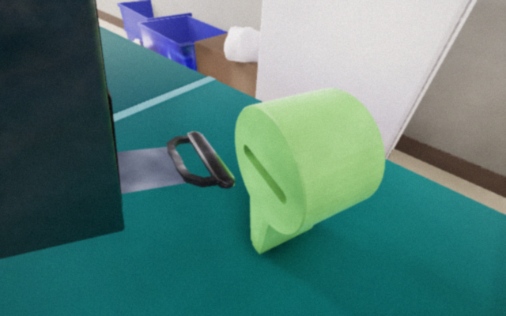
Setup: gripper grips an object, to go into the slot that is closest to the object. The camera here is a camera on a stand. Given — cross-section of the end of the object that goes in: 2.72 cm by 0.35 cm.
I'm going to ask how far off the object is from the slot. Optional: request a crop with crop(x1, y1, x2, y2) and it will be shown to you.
crop(90, 20, 320, 250)
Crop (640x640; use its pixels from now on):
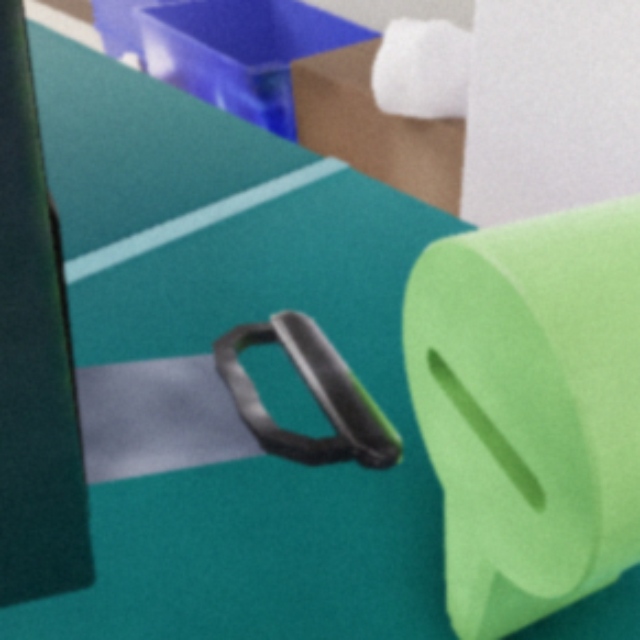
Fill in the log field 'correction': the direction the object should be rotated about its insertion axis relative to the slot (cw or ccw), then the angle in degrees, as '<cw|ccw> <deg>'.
cw 4
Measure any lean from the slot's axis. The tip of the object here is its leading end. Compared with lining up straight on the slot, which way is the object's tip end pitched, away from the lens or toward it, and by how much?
Away from the lens, 7°
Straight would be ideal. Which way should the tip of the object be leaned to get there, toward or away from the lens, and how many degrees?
Toward the lens, 7°
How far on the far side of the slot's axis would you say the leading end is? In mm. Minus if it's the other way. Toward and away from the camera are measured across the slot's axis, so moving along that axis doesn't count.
-8.0
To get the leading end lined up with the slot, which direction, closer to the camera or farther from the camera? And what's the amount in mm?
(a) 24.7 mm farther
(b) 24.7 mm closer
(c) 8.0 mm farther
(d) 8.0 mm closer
c
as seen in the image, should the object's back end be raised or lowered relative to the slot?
it should be lowered.
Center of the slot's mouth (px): (480, 423)
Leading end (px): (350, 378)
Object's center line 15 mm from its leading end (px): (201, 403)
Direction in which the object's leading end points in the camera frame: [0.85, -0.16, 0.50]
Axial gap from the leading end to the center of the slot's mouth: 15.9 mm
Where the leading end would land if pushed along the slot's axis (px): (483, 338)
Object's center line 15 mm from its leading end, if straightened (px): (203, 422)
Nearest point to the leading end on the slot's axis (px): (360, 465)
